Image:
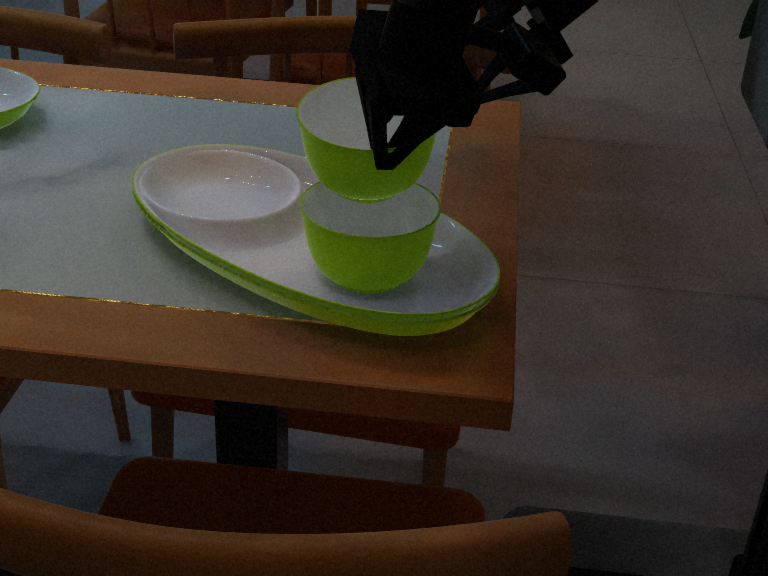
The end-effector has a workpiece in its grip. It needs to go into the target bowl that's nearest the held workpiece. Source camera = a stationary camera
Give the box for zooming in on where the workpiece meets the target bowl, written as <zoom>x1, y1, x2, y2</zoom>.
<zoom>260, 90, 500, 330</zoom>
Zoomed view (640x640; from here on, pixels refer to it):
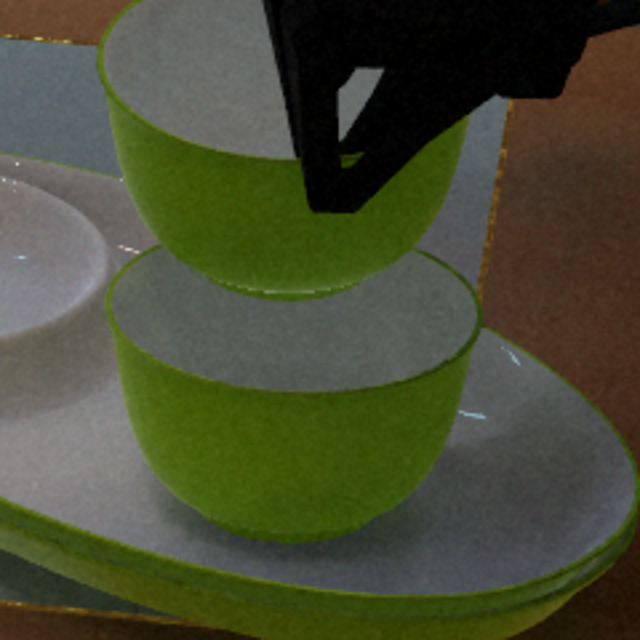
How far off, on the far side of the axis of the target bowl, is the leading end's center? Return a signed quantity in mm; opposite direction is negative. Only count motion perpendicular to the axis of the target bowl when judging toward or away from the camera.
29.3
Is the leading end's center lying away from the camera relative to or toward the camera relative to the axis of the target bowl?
Away
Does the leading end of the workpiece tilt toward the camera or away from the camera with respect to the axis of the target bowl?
Away
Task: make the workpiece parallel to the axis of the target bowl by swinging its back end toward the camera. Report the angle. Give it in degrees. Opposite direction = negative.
-8
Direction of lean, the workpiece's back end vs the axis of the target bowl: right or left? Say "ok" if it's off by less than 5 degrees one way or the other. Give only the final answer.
ok
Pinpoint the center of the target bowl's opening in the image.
(294, 303)
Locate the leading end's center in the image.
(284, 245)
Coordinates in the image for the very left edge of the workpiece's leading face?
(185, 241)
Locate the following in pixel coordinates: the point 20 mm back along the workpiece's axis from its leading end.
(286, 190)
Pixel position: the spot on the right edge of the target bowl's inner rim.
(477, 311)
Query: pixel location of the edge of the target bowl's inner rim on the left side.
(111, 296)
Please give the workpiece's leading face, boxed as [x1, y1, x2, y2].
[186, 191, 382, 301]
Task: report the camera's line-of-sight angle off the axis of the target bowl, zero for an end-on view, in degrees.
63 degrees
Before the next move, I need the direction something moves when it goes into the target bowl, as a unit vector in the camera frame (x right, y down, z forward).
[-0.04, 0.86, 0.51]
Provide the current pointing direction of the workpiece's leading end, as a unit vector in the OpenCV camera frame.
[-0.04, 0.77, 0.63]
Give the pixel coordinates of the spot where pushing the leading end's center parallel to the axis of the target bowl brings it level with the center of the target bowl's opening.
(283, 260)
